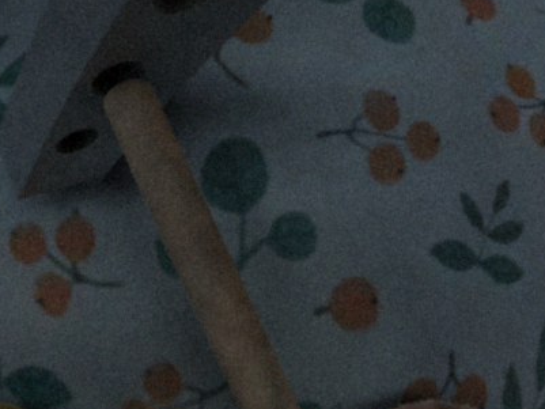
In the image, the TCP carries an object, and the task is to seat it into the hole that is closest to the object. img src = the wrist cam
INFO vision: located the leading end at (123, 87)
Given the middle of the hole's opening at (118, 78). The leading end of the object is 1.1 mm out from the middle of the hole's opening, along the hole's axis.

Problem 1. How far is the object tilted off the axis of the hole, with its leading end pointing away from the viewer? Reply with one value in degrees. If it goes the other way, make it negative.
1
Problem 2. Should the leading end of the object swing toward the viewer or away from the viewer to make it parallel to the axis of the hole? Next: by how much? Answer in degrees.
1° toward
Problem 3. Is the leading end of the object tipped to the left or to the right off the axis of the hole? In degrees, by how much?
1° left
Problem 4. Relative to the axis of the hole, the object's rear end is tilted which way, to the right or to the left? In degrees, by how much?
1° right
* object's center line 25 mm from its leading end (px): (152, 152)
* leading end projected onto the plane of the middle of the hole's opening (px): (122, 84)
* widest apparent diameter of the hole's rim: 58 px
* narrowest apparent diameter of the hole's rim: 27 px
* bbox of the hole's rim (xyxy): [90, 61, 145, 95]
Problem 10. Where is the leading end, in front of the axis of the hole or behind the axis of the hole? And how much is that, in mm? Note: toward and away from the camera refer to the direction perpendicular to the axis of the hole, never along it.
5 mm behind
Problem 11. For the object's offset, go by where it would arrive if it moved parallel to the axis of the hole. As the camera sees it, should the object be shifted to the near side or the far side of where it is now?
the near side
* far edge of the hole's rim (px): (123, 90)
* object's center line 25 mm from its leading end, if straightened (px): (152, 153)
